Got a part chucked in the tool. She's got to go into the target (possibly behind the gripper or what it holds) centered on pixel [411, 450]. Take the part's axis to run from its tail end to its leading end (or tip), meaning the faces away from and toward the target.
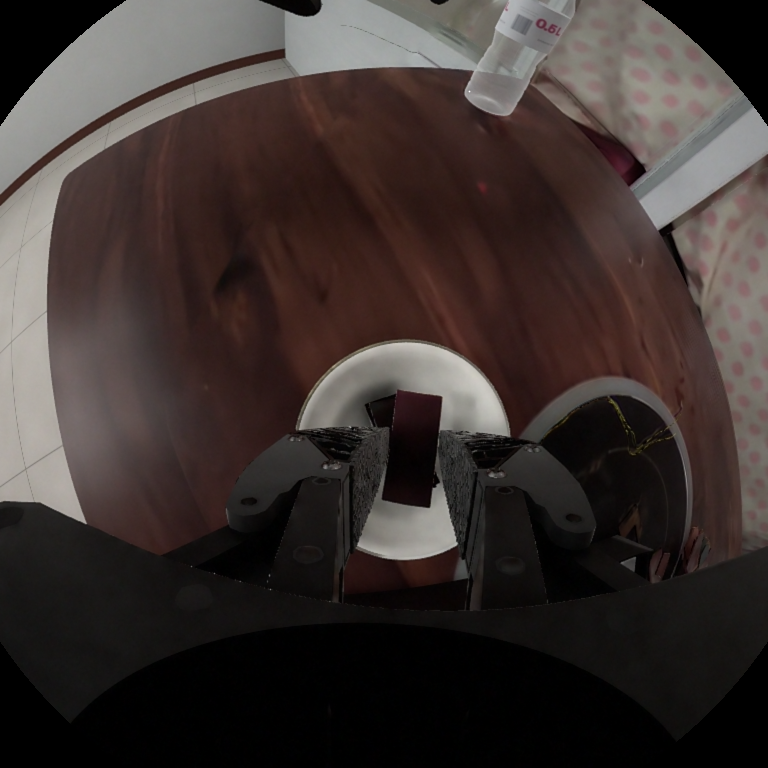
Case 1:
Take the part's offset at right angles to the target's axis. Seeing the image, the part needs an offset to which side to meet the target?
The right

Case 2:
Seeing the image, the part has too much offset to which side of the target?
The left

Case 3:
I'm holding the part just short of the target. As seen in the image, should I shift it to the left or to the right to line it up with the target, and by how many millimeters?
To the right, 1.0 mm

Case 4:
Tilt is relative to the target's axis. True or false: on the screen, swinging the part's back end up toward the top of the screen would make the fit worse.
True

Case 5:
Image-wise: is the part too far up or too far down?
Too far up

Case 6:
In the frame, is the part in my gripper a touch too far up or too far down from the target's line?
up

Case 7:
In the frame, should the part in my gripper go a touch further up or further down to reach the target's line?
down

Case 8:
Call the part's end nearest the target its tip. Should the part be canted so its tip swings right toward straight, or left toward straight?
Left

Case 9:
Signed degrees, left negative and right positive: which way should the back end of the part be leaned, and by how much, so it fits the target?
+14°
